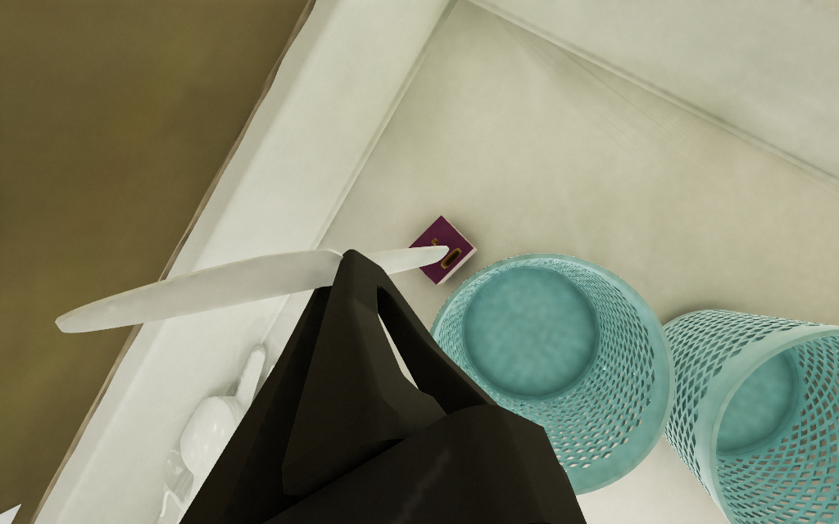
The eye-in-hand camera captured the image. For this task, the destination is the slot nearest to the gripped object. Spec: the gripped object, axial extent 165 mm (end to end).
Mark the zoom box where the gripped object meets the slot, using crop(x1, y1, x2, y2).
crop(370, 200, 470, 300)
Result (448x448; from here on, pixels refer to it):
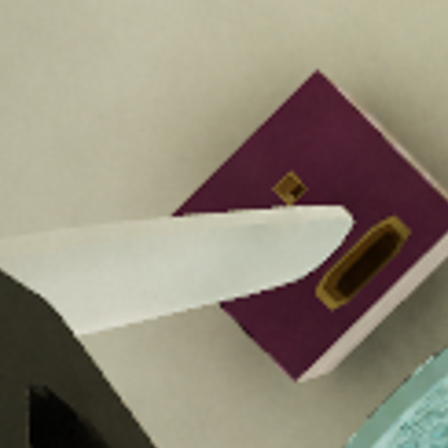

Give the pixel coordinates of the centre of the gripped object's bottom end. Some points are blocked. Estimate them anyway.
(328, 242)

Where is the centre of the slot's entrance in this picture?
(362, 262)

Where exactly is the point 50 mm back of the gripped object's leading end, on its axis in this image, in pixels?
(122, 272)

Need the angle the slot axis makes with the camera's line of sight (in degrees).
6.4°

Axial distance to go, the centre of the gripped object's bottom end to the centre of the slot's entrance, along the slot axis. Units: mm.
Unclear from nearly end-on: about 24 to 50 mm. A side view would help.

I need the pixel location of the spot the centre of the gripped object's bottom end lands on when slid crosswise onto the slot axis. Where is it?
(325, 260)

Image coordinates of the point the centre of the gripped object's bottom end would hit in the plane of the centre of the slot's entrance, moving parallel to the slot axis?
(364, 247)

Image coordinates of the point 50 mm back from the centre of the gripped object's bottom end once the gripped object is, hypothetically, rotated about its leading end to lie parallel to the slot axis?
(250, 231)

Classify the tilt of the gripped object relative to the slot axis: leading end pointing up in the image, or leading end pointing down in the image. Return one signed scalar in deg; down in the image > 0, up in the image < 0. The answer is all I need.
-3.9

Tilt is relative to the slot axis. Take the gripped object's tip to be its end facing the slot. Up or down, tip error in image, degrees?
Up 3.9°

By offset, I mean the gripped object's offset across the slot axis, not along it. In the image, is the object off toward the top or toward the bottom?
Top

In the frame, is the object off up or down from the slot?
up

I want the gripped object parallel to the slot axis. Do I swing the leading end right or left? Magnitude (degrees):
Left, 13.0°
